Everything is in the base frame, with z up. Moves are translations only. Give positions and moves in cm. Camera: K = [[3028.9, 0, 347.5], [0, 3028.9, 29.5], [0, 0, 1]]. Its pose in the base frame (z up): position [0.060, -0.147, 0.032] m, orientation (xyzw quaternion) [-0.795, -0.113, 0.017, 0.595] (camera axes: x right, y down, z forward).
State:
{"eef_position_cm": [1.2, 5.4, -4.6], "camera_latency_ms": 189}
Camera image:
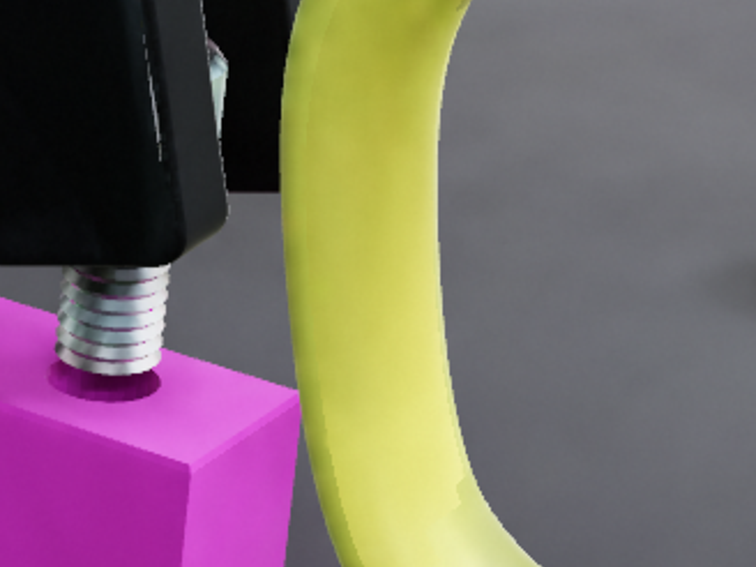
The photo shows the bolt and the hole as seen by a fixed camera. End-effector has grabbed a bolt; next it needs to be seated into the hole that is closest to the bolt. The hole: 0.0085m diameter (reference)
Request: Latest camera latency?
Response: 189 ms

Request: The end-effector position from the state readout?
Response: [1.2, 5.4, -4.6]

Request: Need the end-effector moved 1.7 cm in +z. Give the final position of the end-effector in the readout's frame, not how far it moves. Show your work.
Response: Now at [1.2, 5.4, -4.6]
Move by [0.0, 0.0, 1.7]
x: 1.2 + 0.0 = 1.2
y: 5.4 + 0.0 = 5.4
z: -4.6 + 1.7 = -2.9
Answer: [1.2, 5.4, -2.9]

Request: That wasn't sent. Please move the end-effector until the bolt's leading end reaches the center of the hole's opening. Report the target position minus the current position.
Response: [0.0, 0.0, -0.2]
